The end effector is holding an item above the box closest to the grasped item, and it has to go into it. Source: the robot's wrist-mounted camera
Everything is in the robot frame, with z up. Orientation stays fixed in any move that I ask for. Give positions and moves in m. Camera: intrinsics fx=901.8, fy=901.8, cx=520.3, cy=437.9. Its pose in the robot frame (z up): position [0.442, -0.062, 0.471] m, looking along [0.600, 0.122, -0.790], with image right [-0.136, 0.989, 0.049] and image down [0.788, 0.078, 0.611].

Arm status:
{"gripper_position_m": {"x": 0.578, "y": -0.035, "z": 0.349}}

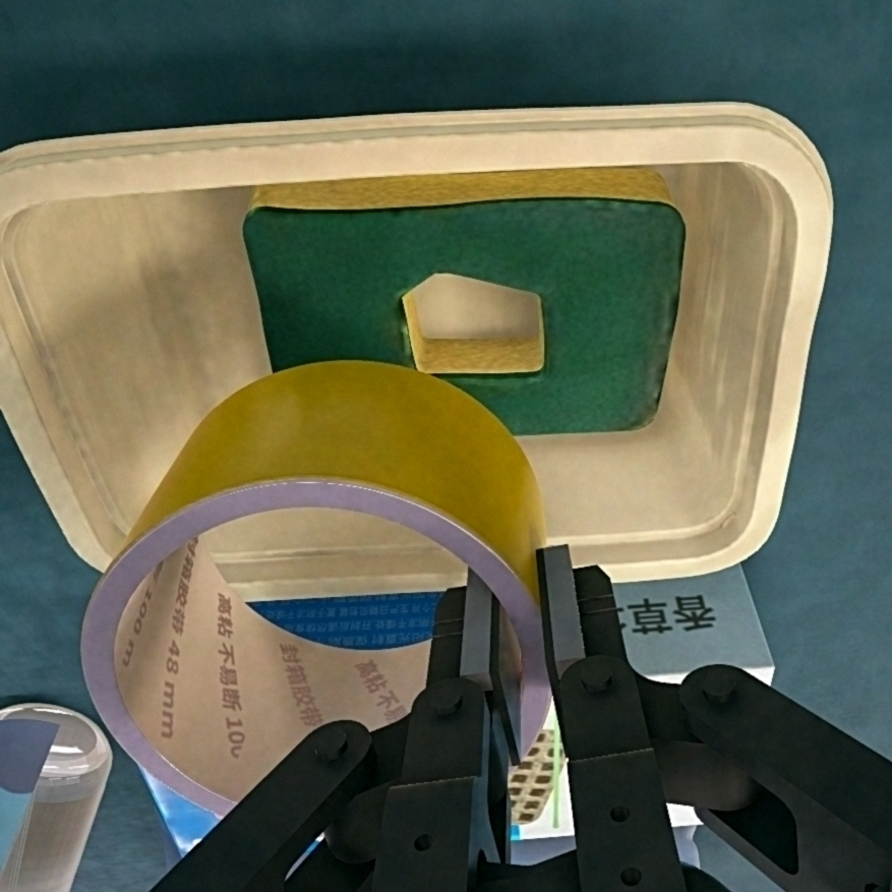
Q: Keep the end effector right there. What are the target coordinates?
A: {"x": 0.578, "y": -0.035, "z": 0.349}
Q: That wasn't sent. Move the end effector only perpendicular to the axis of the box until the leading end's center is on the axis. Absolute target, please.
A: {"x": 0.547, "y": -0.025, "z": 0.349}
